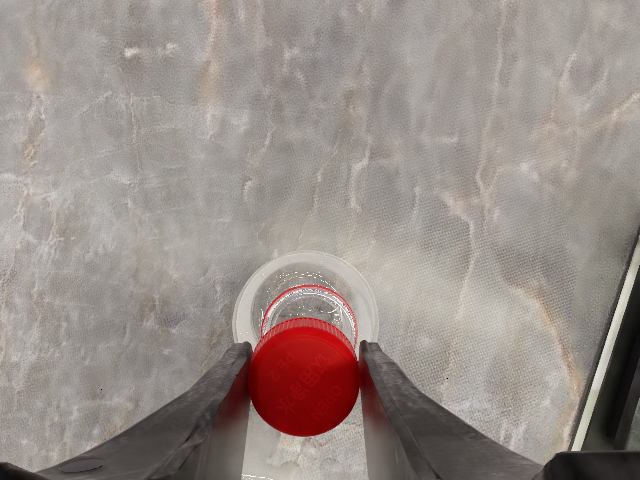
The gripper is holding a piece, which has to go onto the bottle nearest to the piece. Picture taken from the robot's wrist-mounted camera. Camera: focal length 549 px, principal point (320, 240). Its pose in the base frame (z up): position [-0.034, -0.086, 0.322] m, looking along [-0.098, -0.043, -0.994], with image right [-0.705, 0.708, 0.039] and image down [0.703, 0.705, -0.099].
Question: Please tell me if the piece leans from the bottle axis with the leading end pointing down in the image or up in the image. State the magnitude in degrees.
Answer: Up, 9°

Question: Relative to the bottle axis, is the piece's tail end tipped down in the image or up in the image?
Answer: Down

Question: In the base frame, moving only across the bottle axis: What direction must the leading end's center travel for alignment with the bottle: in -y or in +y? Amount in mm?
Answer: -y, 5.0 mm

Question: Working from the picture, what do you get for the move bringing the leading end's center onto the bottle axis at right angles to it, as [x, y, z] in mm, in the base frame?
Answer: [-7.4, -5.0, 0.0]

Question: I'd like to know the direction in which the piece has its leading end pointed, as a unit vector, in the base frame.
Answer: [-0.12, -0.10, -0.99]

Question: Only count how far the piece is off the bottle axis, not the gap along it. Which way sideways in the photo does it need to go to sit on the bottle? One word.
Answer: right

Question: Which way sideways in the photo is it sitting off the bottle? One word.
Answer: left

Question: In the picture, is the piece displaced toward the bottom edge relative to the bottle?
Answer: Yes

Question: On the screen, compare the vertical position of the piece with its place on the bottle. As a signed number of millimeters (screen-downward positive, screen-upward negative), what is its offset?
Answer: +8.8 mm

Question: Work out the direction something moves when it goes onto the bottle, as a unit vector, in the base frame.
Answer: [0.00, 0.00, -1.00]

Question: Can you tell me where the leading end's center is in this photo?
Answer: (304, 370)

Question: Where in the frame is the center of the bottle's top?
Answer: (310, 336)

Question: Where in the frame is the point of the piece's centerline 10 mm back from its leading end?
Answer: (304, 382)

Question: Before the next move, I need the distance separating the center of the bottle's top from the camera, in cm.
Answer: 15.1 cm

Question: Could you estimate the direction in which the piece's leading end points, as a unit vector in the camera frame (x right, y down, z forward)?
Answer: [-0.03, -0.06, 1.00]

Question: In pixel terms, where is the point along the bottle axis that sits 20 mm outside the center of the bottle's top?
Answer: (312, 342)

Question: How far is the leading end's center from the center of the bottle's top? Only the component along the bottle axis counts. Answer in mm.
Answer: Can't tell exactly when looking along the axis: roughly 0 to 12 mm. A look from the side would settle it.

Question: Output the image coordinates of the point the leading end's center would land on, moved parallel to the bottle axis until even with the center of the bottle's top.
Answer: (304, 369)

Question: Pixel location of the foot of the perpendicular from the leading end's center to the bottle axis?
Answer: (310, 336)
